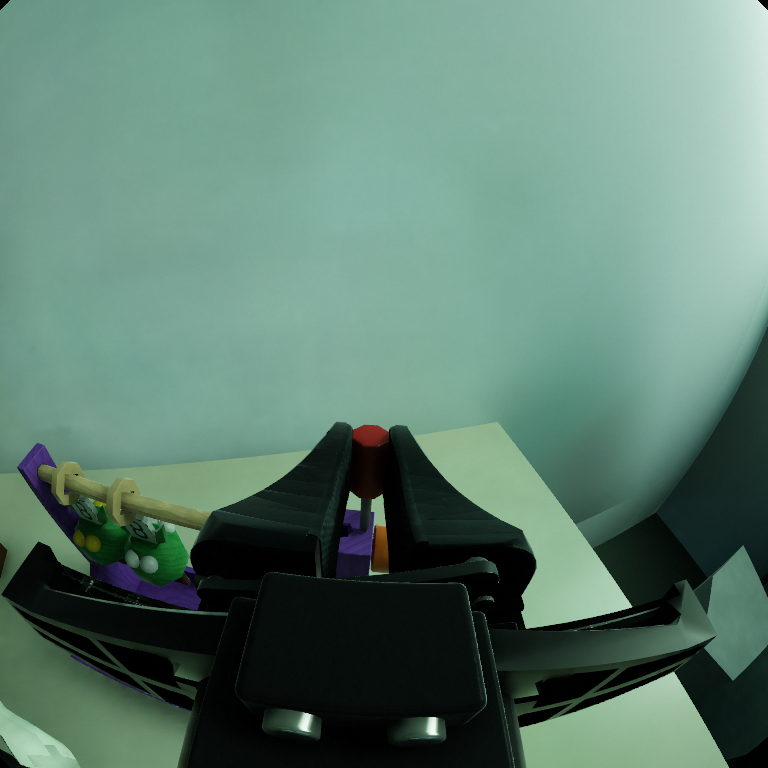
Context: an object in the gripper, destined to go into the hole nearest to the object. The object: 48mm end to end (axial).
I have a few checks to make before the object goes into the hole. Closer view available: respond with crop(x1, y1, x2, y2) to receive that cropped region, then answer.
crop(300, 460, 400, 560)
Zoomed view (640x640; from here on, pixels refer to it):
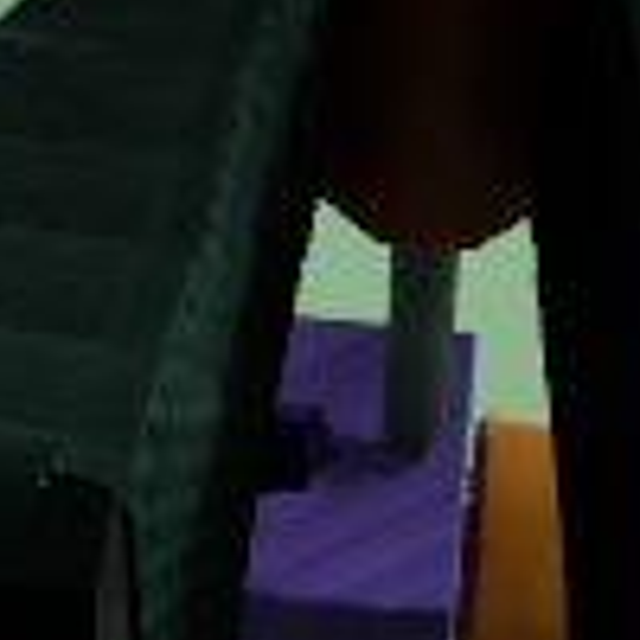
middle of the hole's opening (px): (277, 447)
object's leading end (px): (412, 454)
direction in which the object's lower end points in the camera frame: [-0.08, 0.89, 0.44]
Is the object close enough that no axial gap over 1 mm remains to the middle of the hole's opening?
yes
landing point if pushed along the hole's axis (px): (411, 459)
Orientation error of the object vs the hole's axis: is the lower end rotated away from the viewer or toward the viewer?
toward
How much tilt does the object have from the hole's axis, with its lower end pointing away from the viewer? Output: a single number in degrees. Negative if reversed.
-7.7
